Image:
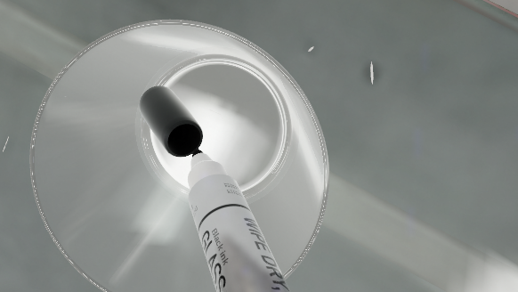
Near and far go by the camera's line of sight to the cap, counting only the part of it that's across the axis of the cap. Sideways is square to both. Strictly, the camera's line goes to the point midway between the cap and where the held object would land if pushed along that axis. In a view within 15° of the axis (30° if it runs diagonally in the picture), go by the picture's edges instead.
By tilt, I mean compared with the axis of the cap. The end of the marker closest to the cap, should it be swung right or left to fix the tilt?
It should be swung left.
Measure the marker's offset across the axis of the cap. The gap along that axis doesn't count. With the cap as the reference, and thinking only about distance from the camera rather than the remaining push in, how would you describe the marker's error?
Closer to the camera than the target
